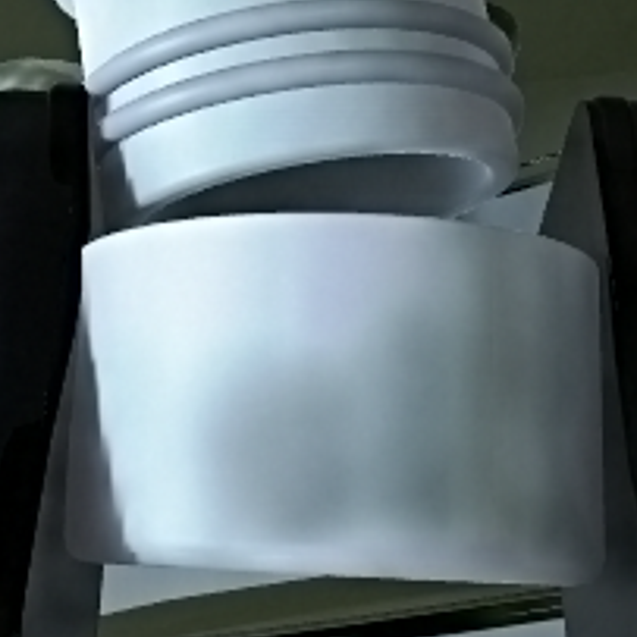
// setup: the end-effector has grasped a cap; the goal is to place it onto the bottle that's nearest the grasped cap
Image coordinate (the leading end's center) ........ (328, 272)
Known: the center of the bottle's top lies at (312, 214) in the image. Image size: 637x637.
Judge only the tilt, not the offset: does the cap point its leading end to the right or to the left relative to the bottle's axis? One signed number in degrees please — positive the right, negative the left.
11
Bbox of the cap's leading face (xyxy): [72, 210, 597, 316]
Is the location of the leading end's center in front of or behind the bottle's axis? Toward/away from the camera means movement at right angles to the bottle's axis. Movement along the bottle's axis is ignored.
In front
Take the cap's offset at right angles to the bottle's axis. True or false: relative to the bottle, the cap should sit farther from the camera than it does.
True
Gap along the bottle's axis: 4.6 mm
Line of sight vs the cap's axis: 79°
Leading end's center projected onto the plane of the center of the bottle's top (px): (313, 197)
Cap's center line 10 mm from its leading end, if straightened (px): (360, 443)
